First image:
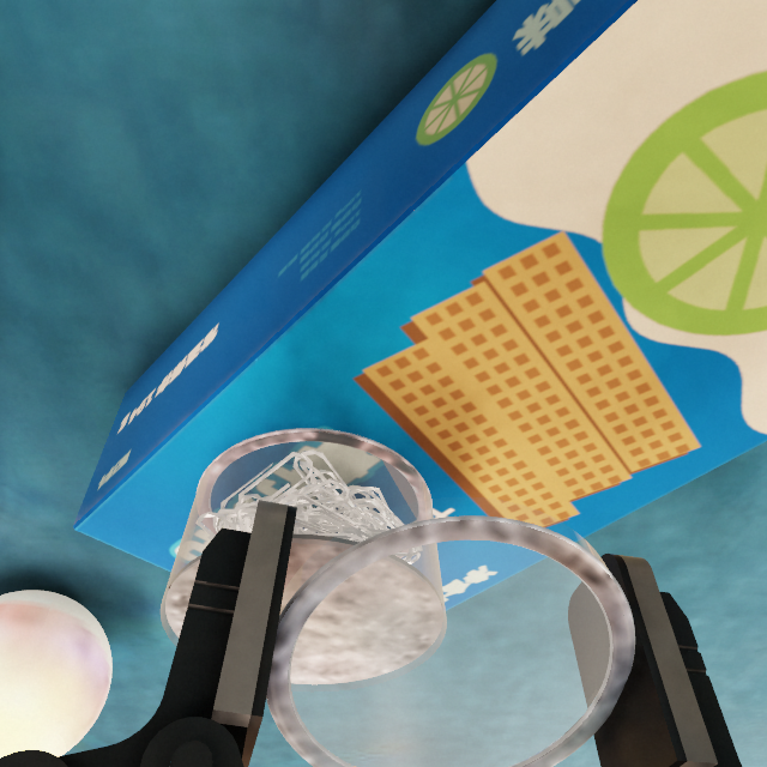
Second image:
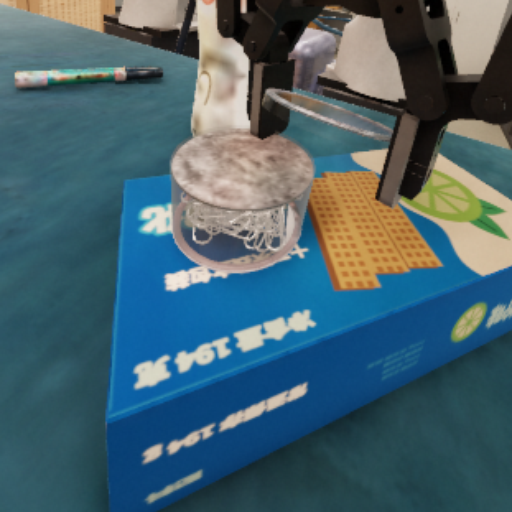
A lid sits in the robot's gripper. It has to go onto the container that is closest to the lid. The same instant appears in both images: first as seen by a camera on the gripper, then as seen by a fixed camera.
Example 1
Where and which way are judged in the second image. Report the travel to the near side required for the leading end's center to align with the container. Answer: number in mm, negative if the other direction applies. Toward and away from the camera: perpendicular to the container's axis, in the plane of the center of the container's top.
10
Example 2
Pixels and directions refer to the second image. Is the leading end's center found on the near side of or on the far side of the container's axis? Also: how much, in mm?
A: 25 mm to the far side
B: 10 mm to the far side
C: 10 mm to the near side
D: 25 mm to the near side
B
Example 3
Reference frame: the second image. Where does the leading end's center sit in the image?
(328, 125)
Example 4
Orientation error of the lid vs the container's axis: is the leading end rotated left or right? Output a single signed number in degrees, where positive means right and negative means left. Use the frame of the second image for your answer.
-10
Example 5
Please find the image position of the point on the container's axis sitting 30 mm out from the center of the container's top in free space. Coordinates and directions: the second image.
(252, 93)
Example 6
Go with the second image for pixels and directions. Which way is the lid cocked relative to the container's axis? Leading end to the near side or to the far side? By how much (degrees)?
near side, 15 deg
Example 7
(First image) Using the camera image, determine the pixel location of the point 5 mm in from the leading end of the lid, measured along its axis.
(451, 669)
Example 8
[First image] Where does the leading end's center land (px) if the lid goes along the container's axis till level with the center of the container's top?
(440, 562)
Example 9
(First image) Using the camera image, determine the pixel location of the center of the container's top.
(305, 621)
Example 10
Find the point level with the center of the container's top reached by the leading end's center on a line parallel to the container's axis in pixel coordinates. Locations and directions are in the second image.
(322, 159)
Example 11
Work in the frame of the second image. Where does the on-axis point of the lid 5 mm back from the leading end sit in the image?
(332, 114)
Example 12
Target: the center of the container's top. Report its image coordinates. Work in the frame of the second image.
(245, 161)
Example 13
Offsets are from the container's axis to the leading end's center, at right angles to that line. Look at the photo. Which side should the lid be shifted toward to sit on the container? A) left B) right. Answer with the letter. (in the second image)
A
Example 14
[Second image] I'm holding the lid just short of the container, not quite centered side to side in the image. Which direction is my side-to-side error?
Rightward.
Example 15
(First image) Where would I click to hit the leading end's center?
(446, 647)
